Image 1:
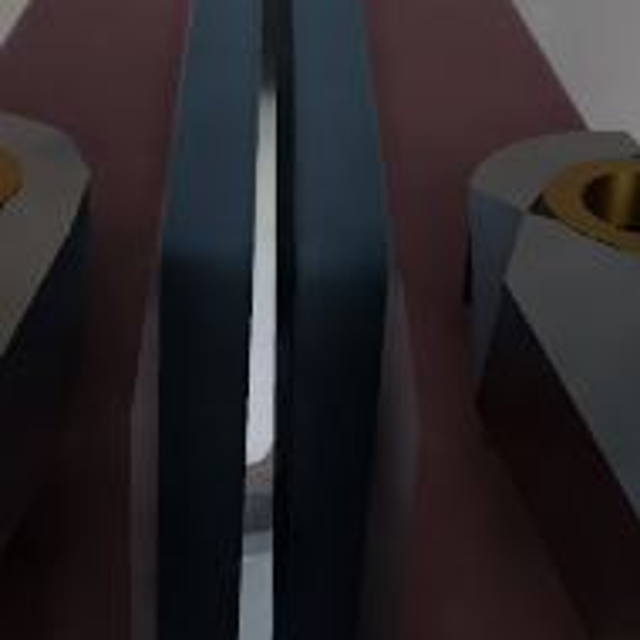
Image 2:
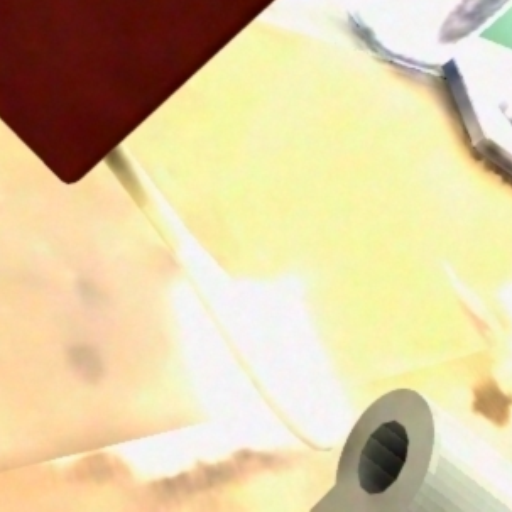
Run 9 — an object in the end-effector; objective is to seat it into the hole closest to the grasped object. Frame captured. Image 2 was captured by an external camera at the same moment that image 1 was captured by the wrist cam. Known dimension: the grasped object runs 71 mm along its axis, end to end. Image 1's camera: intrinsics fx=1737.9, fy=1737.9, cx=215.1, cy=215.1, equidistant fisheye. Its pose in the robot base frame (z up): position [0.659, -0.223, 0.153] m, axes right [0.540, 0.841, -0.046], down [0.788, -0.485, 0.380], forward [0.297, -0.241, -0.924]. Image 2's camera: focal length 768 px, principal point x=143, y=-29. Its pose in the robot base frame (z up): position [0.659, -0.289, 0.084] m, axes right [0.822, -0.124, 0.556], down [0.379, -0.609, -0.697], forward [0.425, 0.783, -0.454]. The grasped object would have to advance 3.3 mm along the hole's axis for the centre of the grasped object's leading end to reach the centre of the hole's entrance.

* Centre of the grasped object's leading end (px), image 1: x=248, y=459
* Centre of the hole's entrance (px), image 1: x=249, y=513
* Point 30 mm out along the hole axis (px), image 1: x=212, y=159
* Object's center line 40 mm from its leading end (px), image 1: x=267, y=21
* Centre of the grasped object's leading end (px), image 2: x=330, y=445
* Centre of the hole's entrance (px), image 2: x=382, y=456
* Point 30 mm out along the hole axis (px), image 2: x=109, y=245
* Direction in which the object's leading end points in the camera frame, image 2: [0.59, 0.80, 0.01]
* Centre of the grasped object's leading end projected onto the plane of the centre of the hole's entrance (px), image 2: x=360, y=468
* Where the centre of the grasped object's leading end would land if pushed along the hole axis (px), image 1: x=251, y=494
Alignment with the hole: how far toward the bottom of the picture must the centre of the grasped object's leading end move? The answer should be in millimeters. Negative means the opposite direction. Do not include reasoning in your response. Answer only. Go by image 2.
-1.9
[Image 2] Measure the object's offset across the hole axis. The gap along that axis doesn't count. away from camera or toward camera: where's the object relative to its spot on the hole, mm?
away from camera, 2.1 mm
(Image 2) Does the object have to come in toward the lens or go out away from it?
in
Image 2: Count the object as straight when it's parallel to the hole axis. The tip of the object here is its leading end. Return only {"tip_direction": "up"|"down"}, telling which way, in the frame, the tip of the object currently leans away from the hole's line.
{"tip_direction": "down"}
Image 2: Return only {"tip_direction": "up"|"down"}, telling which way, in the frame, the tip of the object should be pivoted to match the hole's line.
{"tip_direction": "up"}
